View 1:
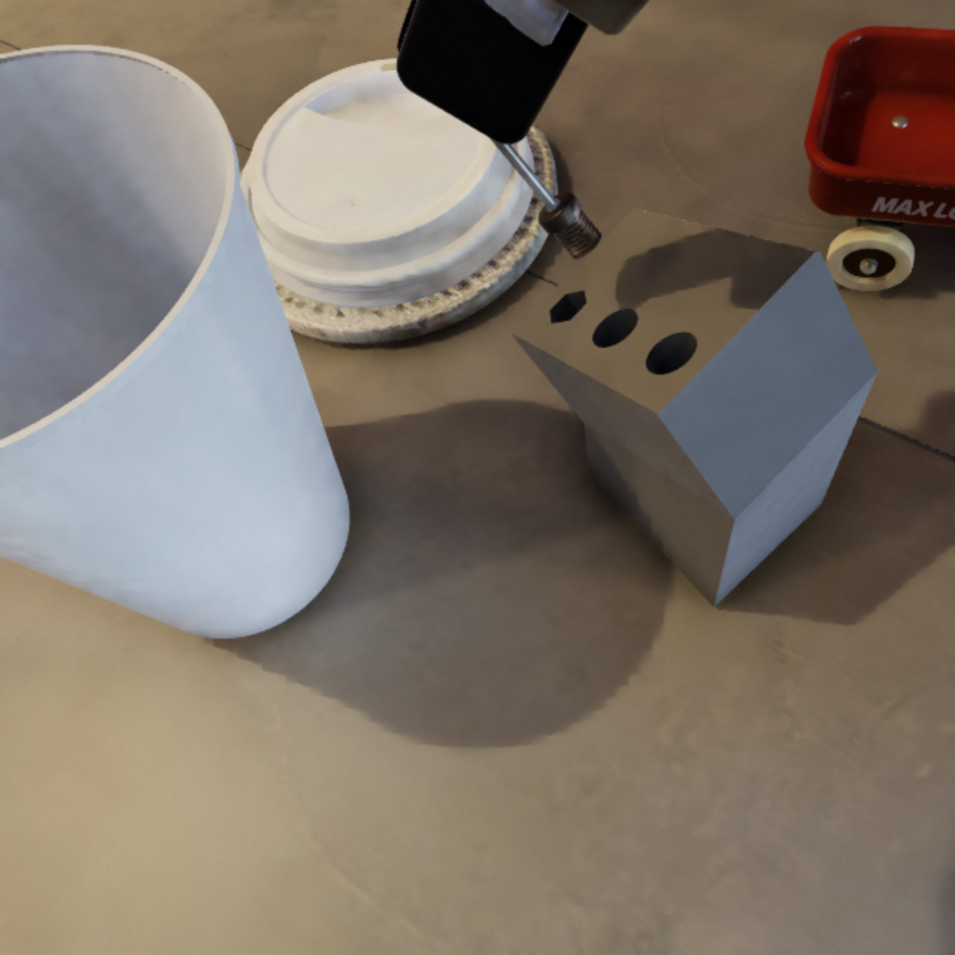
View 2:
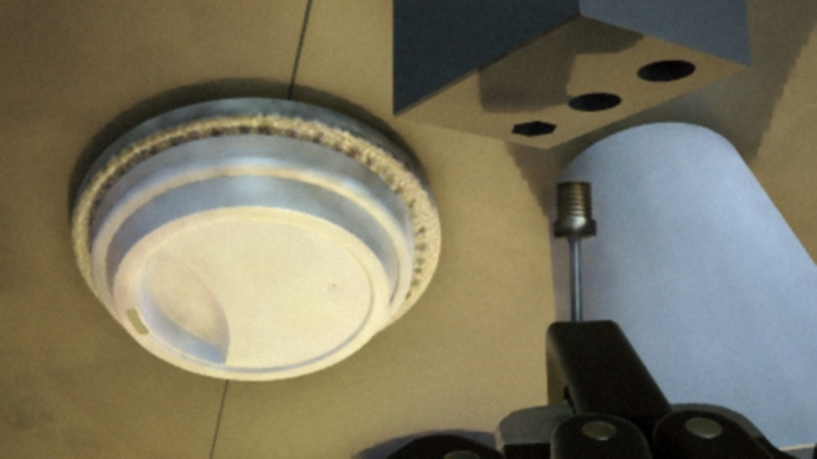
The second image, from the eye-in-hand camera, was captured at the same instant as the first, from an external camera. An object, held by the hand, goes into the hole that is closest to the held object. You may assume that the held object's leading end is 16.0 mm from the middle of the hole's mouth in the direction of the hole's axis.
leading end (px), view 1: [586, 245]
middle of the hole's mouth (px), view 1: [614, 328]
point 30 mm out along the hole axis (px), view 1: [527, 205]
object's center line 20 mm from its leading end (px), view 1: [515, 160]
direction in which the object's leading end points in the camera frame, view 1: [0.65, 0.58, 0.50]
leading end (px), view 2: [573, 184]
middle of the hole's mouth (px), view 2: [594, 102]
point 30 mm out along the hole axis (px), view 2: [602, 263]
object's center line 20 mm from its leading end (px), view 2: [576, 297]
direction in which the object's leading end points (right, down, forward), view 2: [0.00, -0.99, 0.13]
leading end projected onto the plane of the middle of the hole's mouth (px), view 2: [569, 99]
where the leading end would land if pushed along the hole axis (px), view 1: [629, 307]
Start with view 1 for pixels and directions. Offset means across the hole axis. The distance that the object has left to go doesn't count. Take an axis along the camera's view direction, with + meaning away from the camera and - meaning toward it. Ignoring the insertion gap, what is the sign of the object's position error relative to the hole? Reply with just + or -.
+
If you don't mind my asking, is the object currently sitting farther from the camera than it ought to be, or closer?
farther
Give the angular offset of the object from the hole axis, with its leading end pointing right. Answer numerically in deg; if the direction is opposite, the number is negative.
+4
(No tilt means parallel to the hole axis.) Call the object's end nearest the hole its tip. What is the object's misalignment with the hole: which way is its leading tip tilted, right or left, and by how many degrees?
Right, 4 degrees
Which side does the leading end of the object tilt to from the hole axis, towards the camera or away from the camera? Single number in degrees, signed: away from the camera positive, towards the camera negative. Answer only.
-4
